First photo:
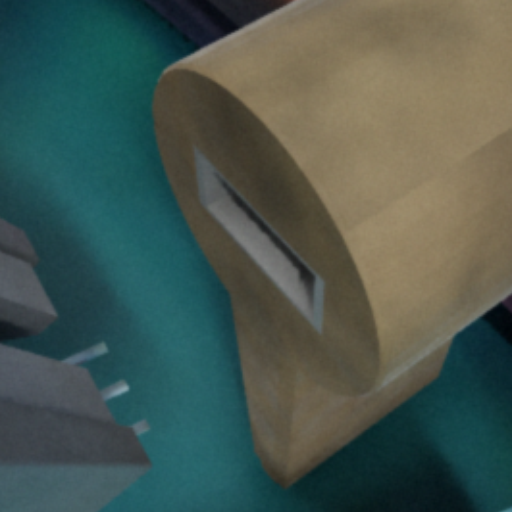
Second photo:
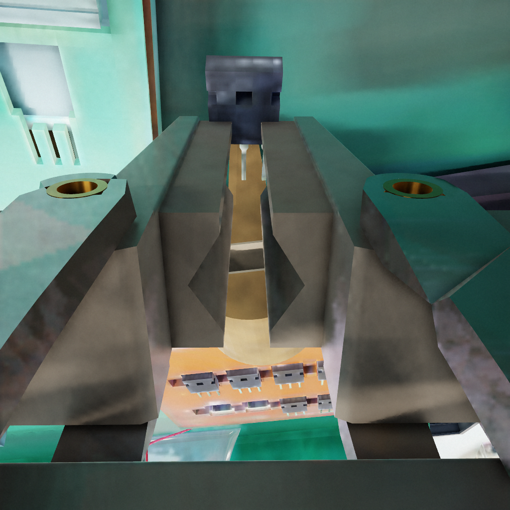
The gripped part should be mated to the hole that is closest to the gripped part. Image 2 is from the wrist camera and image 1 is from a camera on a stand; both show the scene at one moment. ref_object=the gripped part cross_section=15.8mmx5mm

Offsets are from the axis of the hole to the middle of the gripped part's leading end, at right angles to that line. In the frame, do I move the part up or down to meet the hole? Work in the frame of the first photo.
up
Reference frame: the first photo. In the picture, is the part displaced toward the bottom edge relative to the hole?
Yes
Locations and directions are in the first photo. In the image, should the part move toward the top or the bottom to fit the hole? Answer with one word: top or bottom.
top
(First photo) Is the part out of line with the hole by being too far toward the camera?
No
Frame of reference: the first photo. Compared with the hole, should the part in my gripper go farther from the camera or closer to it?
It should go closer to the camera.
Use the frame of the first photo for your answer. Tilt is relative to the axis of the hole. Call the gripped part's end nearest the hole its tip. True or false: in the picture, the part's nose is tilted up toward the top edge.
False
